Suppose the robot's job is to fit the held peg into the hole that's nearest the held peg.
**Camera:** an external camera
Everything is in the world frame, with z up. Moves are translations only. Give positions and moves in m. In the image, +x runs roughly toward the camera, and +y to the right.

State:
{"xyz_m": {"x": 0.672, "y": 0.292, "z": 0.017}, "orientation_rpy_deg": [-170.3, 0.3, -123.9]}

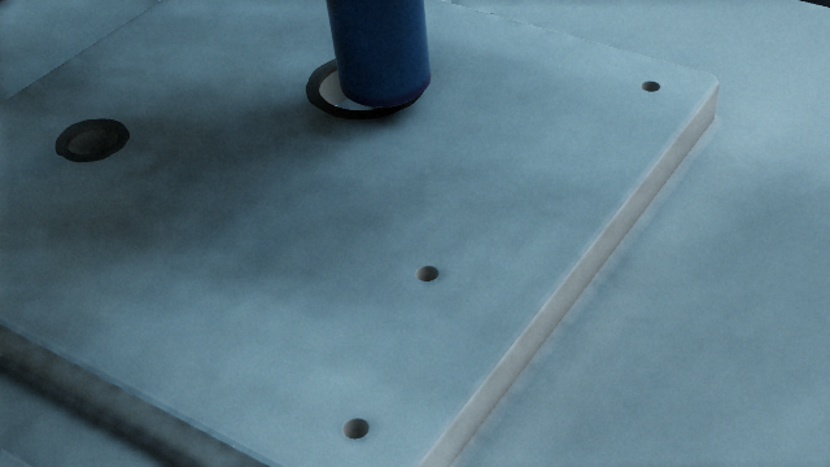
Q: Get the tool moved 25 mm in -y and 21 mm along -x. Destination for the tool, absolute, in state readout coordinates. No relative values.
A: {"x": 0.651, "y": 0.267, "z": 0.017}
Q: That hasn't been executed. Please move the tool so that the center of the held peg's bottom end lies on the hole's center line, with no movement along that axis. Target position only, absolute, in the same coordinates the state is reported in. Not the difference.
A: {"x": 0.666, "y": 0.288, "z": 0.017}
